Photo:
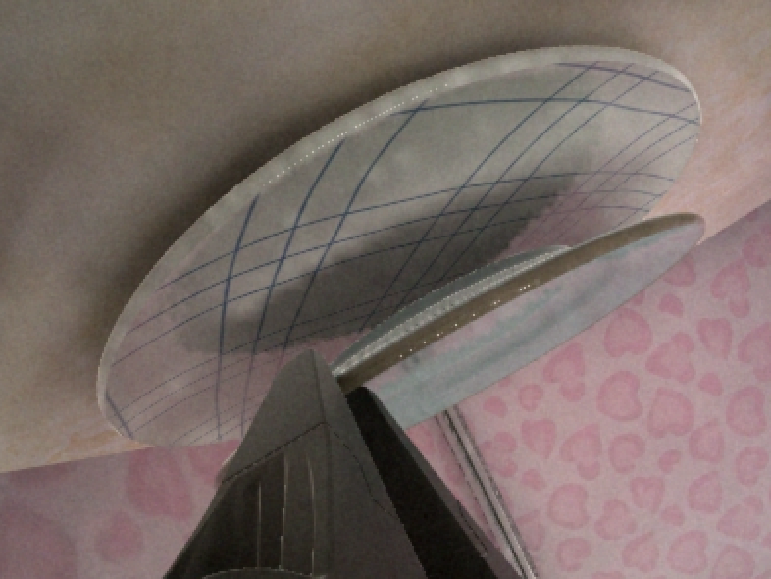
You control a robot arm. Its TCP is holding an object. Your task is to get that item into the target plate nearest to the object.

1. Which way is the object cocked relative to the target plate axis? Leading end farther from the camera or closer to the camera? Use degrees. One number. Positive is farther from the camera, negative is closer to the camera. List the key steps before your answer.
If it were straight, the object would be seen about 79° from end-on
It's seen about 79° from end-on
Its rear end leans 79 - 79 = 0°
Final answer: 0
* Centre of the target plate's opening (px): (430, 307)
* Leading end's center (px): (446, 331)
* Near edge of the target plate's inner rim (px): (337, 149)
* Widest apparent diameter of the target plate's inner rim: 648 px
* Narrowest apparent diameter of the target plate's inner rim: 231 px
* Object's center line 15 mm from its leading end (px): (462, 361)
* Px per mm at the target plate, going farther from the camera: 0.6
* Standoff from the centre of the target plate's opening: 7.7 mm
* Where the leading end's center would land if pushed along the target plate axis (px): (437, 315)
